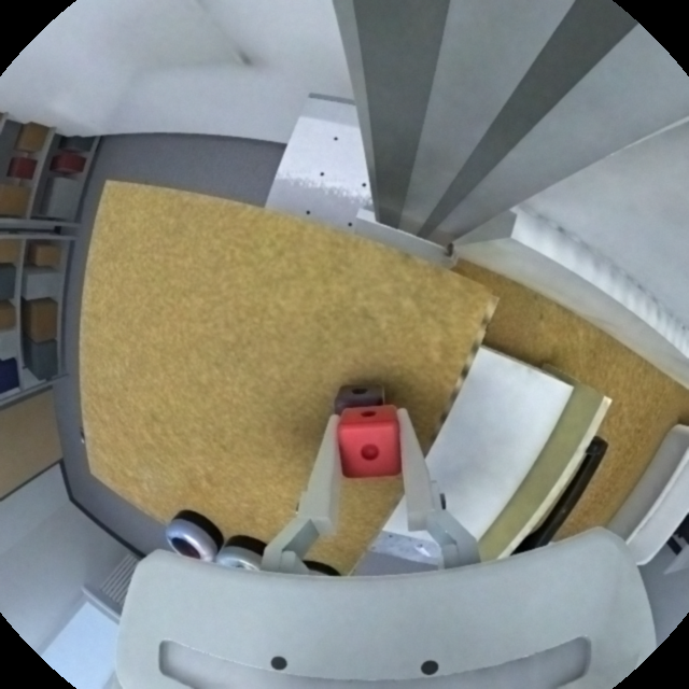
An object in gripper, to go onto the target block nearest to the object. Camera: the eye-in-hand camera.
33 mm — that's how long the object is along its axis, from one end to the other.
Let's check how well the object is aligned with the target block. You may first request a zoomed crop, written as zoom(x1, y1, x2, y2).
zoom(290, 350, 430, 490)
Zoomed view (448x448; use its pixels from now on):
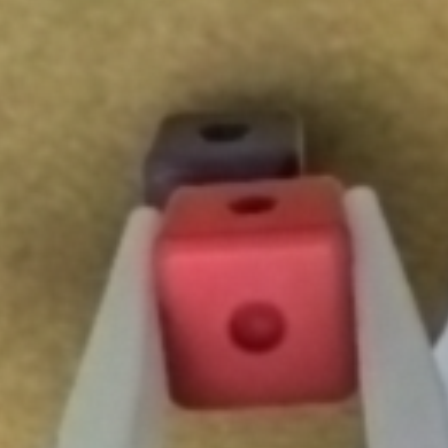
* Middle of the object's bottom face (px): (262, 257)
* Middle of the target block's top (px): (223, 233)
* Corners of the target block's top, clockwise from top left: (140, 165), (297, 160), (302, 296), (154, 299)
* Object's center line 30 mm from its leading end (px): (257, 320)
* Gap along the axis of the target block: 16 mm
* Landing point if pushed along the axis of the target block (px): (265, 222)
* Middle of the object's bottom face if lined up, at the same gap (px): (217, 268)
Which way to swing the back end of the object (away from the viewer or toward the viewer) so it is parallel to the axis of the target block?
Away
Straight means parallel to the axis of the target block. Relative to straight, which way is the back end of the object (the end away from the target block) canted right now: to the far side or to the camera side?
Camera side
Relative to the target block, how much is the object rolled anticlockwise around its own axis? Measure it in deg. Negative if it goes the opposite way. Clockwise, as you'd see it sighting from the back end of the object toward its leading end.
2
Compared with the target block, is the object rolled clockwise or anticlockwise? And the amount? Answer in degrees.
Anticlockwise, 2 deg
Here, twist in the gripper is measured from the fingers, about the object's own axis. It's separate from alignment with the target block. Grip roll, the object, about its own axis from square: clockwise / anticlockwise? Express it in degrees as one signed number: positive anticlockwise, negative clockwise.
-1
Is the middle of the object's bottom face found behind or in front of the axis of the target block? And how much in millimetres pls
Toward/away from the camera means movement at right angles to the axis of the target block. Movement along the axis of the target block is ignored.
In front, 4 mm
